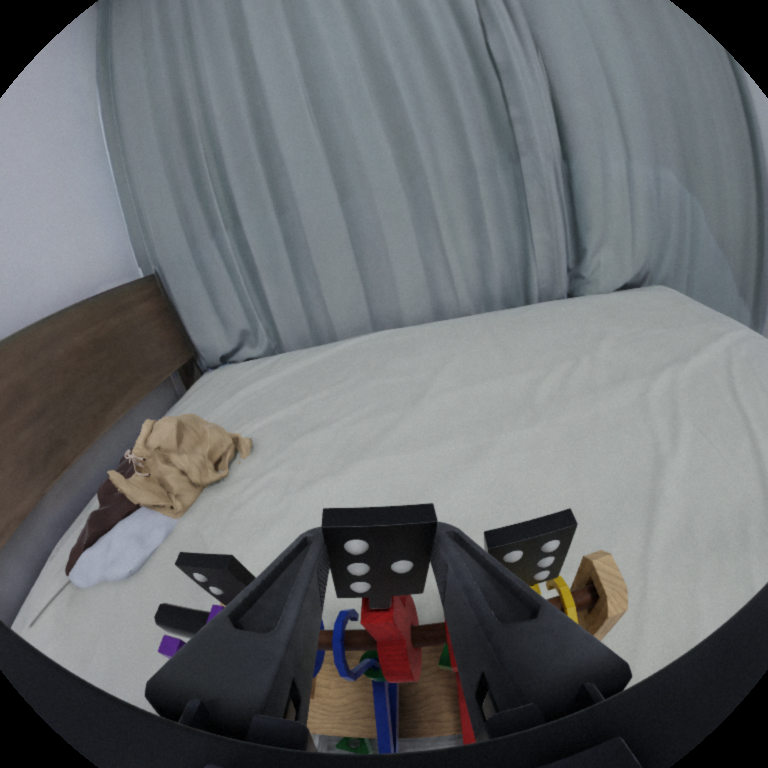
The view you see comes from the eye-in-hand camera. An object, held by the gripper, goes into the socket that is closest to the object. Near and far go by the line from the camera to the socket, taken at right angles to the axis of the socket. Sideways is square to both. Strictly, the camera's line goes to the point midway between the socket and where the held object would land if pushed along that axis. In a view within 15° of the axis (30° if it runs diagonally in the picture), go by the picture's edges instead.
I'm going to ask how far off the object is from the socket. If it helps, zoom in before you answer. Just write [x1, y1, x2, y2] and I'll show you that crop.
[330, 540, 430, 640]
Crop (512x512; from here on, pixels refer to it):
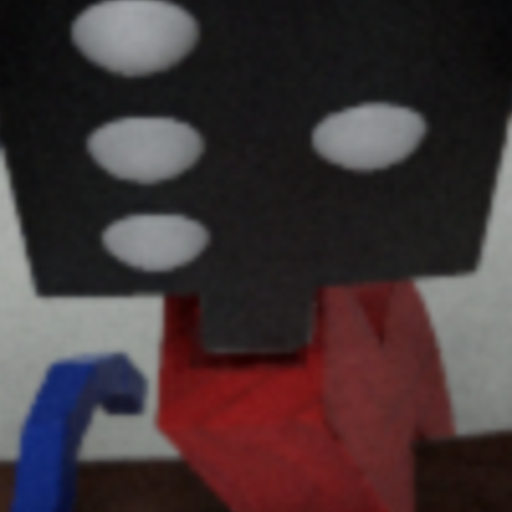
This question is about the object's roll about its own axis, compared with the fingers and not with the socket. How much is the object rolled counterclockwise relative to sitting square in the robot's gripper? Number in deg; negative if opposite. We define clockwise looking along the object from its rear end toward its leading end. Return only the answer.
2.0
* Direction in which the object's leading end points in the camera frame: [-0.01, 0.89, 0.45]
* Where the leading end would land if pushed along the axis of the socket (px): (292, 389)
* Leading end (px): (255, 335)
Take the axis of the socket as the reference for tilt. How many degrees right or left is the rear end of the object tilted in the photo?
12.4° right.
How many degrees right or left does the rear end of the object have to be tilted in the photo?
12.4° left.
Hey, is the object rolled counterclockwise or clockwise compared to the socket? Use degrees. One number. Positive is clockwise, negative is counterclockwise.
-5.3
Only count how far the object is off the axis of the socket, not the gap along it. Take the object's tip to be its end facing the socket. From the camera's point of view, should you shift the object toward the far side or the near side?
The far side
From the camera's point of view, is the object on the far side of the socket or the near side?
The near side
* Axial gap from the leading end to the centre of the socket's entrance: 11.6 mm
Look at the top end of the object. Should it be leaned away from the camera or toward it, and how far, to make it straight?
Away from the camera, 7.2 degrees
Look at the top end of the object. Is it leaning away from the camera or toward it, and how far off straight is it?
Toward the camera, 7.2 degrees
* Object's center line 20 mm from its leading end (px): (254, 217)
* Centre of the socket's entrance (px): (241, 330)
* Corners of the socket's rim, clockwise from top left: (185, 298), (300, 289), (299, 362), (180, 370)
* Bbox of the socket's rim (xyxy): [180, 289, 300, 370]
